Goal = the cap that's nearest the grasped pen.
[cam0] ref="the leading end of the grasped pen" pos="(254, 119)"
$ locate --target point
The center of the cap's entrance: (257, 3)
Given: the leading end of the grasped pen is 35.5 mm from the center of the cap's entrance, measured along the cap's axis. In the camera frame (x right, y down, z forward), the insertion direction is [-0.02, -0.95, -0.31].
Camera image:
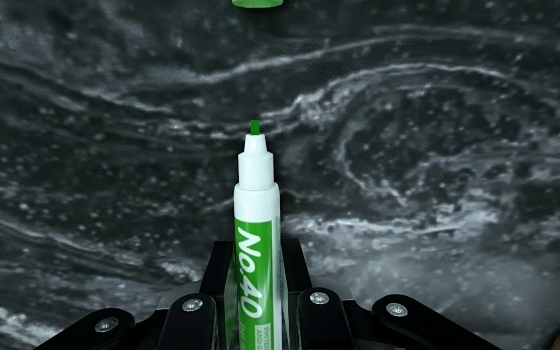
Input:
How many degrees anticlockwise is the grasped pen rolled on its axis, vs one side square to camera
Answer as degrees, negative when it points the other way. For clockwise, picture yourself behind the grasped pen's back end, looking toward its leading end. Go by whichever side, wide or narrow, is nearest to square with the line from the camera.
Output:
-2
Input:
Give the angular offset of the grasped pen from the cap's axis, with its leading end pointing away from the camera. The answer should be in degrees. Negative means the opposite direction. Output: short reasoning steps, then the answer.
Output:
If it were straight, the grasped pen would be seen about 98° from end-on
It's seen about 94° from end-on
Its back end leans 98 - 94 = 4° nearer to the camera, so its leading end points further from the camera
So: 4
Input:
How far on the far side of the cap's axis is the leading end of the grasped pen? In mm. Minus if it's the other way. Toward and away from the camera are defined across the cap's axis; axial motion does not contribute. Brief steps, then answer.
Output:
Leading end at (254, 119), cap at (257, 3)
Gap along the axis ≈ 35.5 mm
Pushed straight in, it lands at (249, 2)
Its miss has a component of 1.2 px nearer to the camera
Scale that way ≈ 0.64 px/mm
Offset = 1.2 / 0.64 = 1.9 mm
So: -1.9
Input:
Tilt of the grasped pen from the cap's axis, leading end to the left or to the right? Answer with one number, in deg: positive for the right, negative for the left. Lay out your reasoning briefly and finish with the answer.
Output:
Leading end at (254, 119)
50 mm back along its center line: (258, 254)
If it were straight, that would be at (260, 249)
The difference has a component of 2.0 px to the left
At about 2.63 px/mm, that's 2.0 / 2.63 = 0.8 mm
Its back end leans asin(0.8 / 50) = 1° that way, so its leading end points to the right
So: 1
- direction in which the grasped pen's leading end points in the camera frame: [-0.01, -0.97, -0.24]
